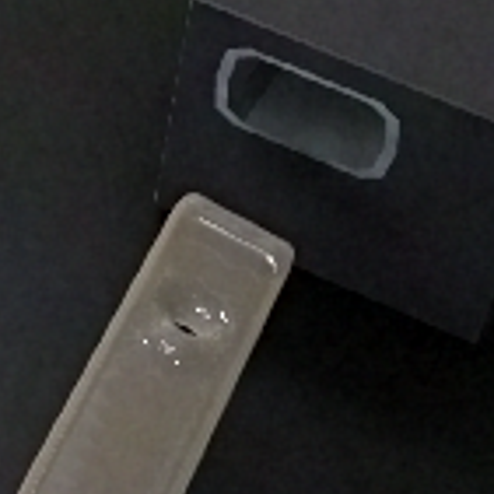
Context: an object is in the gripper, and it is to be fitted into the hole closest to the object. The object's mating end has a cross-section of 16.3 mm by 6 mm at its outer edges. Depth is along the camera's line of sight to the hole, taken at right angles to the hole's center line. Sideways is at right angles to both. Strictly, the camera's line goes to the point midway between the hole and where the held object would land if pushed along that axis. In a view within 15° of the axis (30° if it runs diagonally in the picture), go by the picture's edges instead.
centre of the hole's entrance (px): (305, 113)
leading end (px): (237, 227)
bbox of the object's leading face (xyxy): [179, 188, 297, 266]
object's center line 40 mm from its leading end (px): (125, 441)
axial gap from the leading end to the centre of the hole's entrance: 17 mm
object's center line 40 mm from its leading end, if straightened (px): (90, 449)
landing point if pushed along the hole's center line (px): (292, 144)
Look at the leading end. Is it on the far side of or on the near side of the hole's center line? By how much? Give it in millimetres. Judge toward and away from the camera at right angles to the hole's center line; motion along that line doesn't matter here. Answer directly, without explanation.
far side, 6 mm
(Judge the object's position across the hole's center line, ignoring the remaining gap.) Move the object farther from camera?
No
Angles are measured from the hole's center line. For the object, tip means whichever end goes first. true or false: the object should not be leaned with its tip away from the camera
true
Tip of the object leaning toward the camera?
No
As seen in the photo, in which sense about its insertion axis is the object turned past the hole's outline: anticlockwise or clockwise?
clockwise
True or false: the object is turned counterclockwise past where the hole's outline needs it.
False
